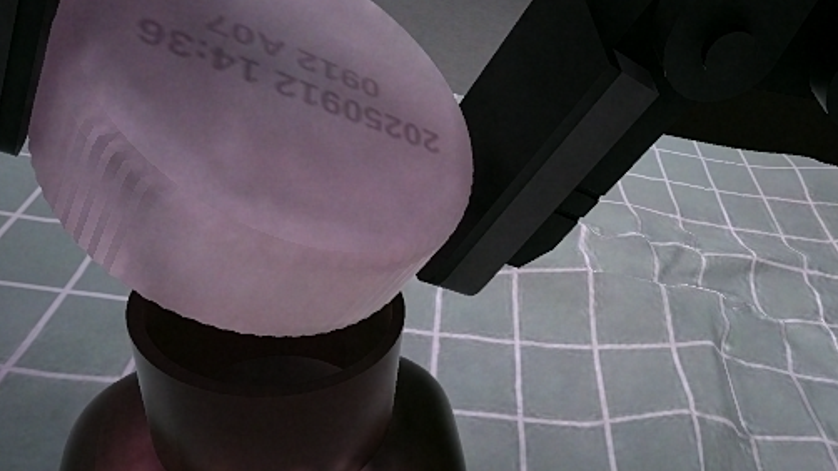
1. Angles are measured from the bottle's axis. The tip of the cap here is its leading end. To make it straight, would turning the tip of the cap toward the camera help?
Yes
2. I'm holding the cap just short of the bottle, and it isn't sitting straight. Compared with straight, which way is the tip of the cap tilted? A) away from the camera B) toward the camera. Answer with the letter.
A
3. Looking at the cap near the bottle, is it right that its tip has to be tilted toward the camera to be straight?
Yes
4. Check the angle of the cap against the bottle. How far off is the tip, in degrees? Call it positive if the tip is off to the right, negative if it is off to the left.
-19°
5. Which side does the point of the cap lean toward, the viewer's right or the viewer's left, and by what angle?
The viewer's left, 19°
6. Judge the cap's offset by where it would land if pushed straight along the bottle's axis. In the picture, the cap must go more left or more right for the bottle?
More right
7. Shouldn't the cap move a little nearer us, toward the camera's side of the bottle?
No
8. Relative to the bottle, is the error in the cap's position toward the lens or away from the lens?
Toward the lens
